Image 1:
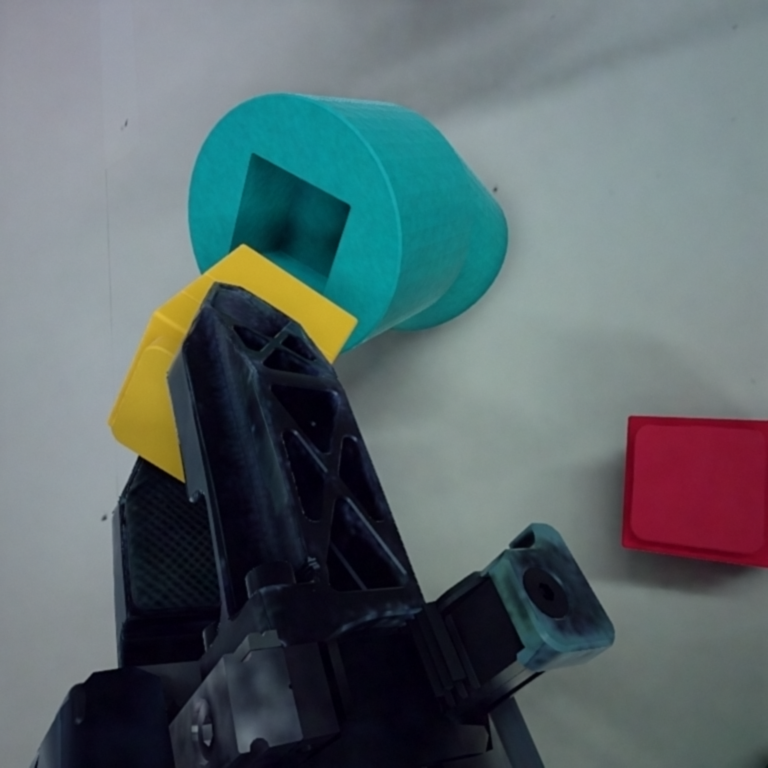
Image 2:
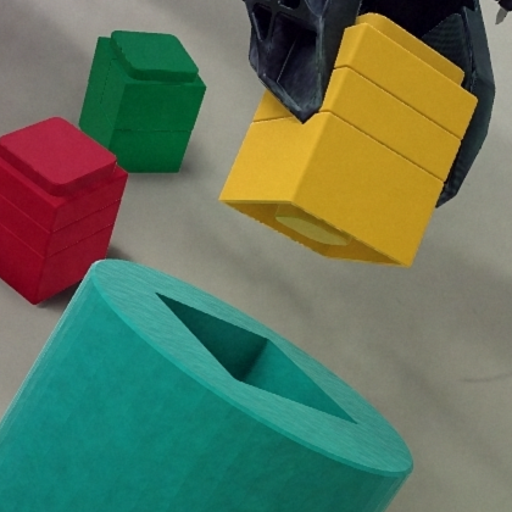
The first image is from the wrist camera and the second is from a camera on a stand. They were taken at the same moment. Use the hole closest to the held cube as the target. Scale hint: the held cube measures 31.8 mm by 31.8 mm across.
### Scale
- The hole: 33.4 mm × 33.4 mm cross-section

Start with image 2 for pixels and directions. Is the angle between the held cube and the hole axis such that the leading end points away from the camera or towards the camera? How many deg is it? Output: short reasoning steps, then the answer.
If it were straight, the held cube would be seen about 86° from end-on
It's seen about 101° from end-on
Its tail end leans 101 - 86 = 15° away from the camera, so its leading end points towards the camera
Answer: 15° towards

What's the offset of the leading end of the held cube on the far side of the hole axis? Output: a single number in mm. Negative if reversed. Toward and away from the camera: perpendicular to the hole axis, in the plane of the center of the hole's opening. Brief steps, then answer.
Image 2: leading end at (310, 232), hole at (254, 357)
Image 1: leading end at (272, 331), hole at (284, 236)
Let g be the gap along the axis, d the offset away from image 2's camera, and s the offset to the right in image 2
s ≈ -3.9 mm
In image 2 it looks 28.5 mm out along the axis: 0.98 g + 0.21 d = 28.5
In image 1 it looks 21.3 mm across the axis (down is positive): 0.98 d + 0.2 s = 21.3
Solving: g = 24.3 mm, d = 22.5 mm
Answer: 22.5

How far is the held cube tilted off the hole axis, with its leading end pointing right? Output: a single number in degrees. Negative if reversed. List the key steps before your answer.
Leading end at (310, 232)
30 mm back along its center line: (363, 105)
If it were straight, that would be at (388, 109)
The difference has a component of 23.6 px left
At about 4.77 px/mm, that's 23.6 / 4.77 = 4.9 mm
Its tail end leans asin(4.9 / 30) = 9° that way, so its leading end points right
Answer: 9

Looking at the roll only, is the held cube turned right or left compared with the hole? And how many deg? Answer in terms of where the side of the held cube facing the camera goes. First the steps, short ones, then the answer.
Across its leading end, its midline runs from (250, 200) to (366, 263)
Matched to the hole, that would run from (260, 201) to (355, 261)
So it's rolled about 13° left
Answer: 13° left

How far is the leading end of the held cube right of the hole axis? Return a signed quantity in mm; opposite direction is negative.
-3.9

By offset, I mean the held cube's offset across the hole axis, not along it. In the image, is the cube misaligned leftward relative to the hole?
Yes
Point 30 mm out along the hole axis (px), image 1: (207, 253)
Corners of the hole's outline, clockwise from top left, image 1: (251, 151), (351, 205), (315, 317), (226, 263)
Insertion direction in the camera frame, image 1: [0.47, -0.33, 0.82]
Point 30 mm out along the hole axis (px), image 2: (339, 224)
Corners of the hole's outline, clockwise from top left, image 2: (153, 290), (269, 339), (359, 425), (234, 379)
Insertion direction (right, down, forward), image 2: [-0.51, 0.84, 0.18]
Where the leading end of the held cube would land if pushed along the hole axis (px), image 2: (250, 328)
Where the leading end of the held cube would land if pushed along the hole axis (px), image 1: (327, 308)

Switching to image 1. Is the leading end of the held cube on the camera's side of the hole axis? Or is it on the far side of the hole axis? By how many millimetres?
6.3 mm to the camera's side

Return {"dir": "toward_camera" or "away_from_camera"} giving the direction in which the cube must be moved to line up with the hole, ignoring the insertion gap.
{"dir": "away_from_camera"}
